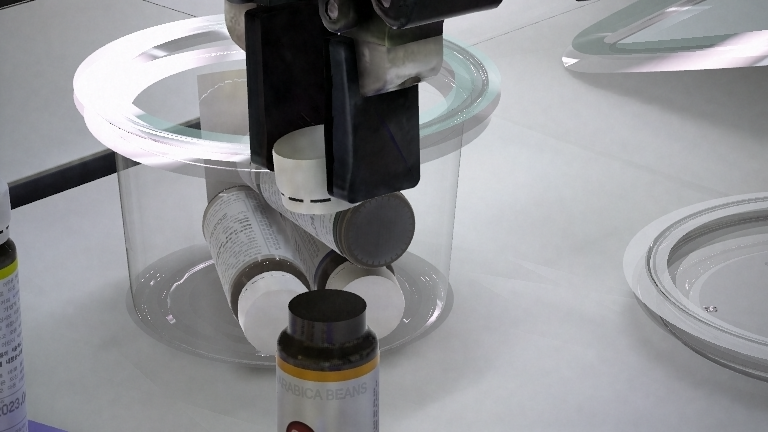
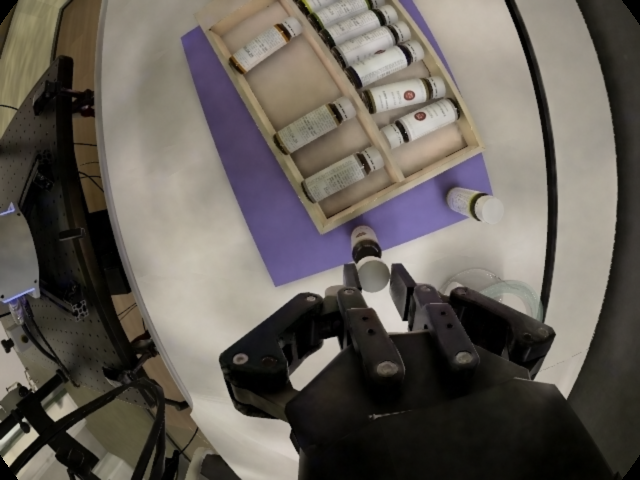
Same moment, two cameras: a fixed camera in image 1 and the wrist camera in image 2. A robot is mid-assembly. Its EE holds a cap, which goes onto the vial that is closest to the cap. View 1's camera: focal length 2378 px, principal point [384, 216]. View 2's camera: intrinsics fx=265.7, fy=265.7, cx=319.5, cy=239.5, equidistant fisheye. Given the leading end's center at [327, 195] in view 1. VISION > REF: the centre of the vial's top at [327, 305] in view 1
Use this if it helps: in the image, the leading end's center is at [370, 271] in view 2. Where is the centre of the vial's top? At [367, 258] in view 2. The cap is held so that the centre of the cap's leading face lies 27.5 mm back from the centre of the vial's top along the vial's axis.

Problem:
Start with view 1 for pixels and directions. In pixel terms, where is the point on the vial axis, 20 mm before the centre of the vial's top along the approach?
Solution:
[327, 225]

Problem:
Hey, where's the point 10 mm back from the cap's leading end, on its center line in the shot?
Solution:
[321, 155]

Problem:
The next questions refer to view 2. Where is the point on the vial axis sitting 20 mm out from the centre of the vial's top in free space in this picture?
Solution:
[369, 267]

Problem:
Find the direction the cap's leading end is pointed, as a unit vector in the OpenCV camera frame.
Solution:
[0.03, -0.14, 0.99]

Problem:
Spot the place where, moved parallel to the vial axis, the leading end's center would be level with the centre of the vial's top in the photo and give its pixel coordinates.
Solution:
[367, 257]

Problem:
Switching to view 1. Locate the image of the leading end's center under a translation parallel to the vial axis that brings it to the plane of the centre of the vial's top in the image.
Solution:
[327, 305]

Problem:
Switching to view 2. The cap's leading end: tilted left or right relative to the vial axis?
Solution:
left

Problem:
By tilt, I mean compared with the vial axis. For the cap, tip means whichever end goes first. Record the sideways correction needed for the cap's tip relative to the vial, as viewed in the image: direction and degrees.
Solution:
Right, 6°

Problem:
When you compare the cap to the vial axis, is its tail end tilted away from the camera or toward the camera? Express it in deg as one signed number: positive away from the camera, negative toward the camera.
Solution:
-5

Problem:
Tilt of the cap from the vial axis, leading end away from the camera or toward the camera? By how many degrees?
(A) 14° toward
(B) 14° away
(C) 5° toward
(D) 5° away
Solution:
D
